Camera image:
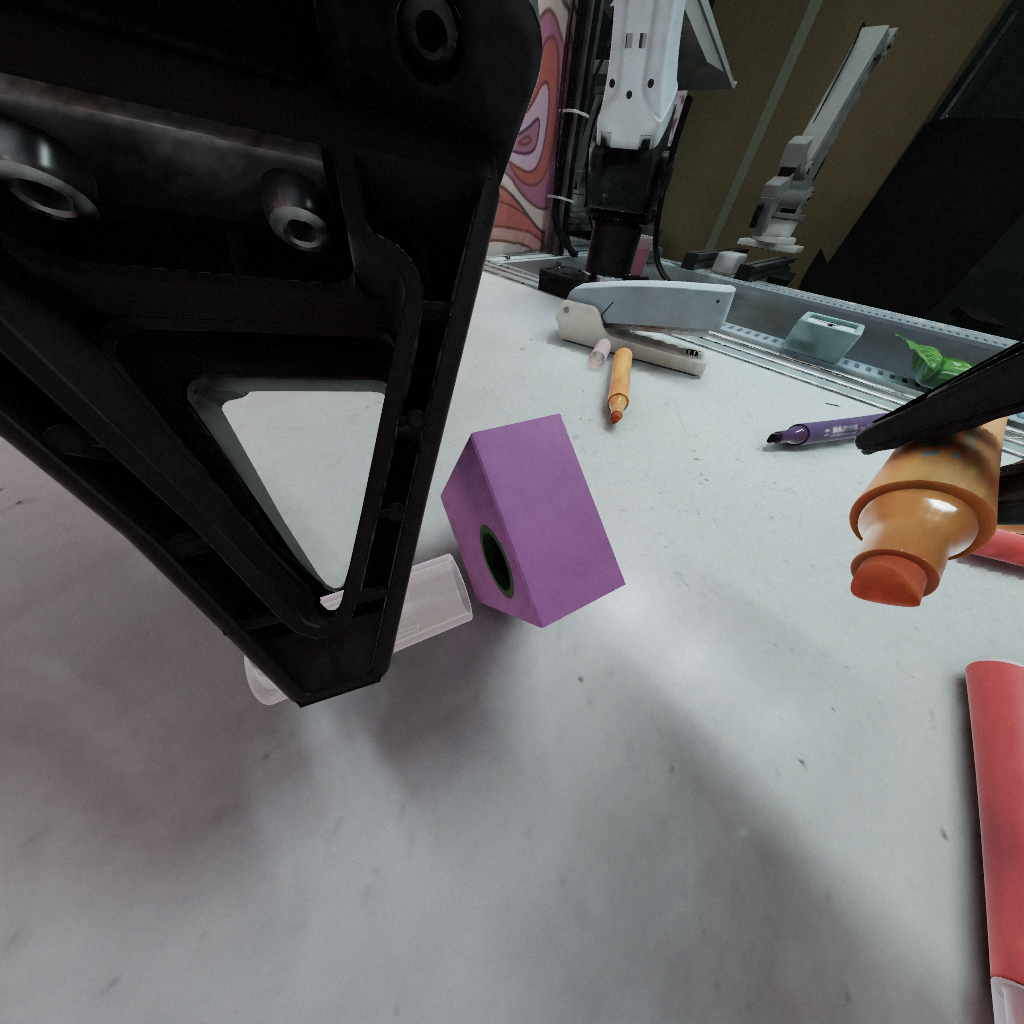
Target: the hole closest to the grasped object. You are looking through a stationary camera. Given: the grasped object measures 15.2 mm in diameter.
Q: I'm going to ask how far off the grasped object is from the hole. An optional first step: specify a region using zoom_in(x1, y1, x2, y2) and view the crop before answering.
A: zoom_in(400, 480, 600, 680)
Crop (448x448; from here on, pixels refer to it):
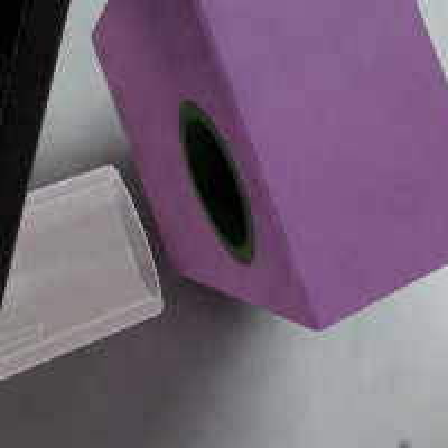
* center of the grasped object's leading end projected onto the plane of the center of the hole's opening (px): (241, 193)
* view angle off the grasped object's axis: 82.7 degrees
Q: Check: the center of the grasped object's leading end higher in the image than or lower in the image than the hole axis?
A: lower
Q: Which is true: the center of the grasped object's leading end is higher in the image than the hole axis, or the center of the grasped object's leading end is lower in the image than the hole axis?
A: lower
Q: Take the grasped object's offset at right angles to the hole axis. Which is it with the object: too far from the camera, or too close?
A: Too close to the camera, 8.6 mm.
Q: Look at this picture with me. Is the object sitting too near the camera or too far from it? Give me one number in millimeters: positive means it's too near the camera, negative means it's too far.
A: +8.6 mm
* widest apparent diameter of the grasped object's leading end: 157 px
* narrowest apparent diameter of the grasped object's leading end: 20 px
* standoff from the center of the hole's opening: 12.0 mm
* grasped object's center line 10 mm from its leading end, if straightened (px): (33, 279)
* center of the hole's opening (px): (214, 182)
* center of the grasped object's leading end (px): (134, 237)
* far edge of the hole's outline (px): (198, 190)
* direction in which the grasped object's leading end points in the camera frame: [0.89, -0.28, 0.35]
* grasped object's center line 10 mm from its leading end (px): (33, 277)
